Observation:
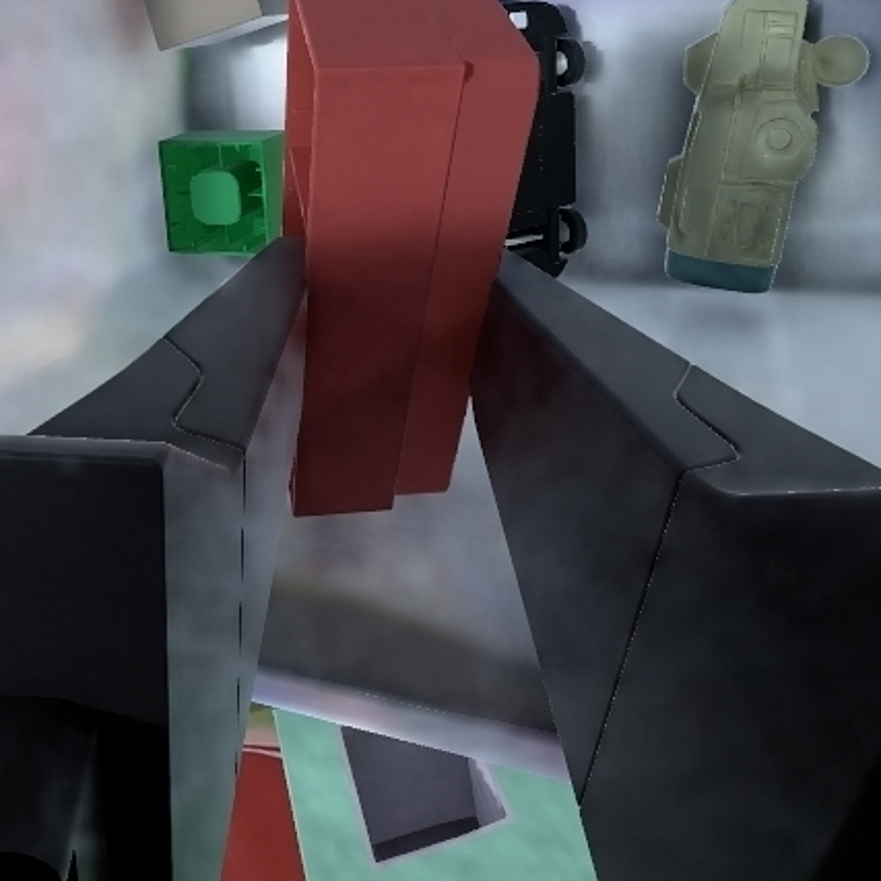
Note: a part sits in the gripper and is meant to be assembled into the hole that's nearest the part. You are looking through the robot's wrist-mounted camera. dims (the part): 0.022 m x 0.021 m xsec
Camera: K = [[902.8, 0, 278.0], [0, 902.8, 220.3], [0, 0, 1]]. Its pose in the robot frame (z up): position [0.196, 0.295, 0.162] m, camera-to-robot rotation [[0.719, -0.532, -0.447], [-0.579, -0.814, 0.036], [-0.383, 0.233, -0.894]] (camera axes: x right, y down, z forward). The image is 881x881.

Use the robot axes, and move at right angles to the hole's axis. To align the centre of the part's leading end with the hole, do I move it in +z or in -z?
+z
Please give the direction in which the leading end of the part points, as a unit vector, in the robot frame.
[-0.71, -0.61, -0.36]
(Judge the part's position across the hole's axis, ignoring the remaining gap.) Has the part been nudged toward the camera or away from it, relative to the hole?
Away from it
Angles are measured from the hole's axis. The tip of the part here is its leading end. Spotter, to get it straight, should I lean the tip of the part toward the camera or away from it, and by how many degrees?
Toward the camera, 11°
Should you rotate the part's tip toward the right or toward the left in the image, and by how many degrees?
Toward the right, 11°
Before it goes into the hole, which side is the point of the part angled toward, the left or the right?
It's angled toward the left.
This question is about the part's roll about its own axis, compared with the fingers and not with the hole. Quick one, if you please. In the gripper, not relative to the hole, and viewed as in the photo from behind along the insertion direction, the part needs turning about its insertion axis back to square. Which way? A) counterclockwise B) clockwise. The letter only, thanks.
B
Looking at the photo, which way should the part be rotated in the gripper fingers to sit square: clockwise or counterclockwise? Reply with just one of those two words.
clockwise
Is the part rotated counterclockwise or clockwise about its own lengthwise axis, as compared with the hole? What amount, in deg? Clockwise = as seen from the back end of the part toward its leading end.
6° clockwise
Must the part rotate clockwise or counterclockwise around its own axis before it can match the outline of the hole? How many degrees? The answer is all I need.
6° counterclockwise
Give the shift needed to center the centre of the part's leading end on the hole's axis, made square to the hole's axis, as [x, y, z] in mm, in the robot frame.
[1.3, -3.2, 6.6]
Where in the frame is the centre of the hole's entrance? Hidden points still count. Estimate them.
[419, 770]
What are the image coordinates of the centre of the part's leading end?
[356, 446]
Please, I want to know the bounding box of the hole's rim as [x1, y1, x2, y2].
[339, 691, 508, 863]
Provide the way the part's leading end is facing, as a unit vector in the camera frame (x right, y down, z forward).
[-0.02, 0.79, 0.61]
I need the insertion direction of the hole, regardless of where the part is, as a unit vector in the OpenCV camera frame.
[0.19, 0.87, 0.46]
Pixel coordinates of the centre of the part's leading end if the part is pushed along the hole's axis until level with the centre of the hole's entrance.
[411, 728]
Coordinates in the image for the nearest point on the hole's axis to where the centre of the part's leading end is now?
[363, 483]
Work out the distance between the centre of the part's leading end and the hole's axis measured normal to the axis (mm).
7
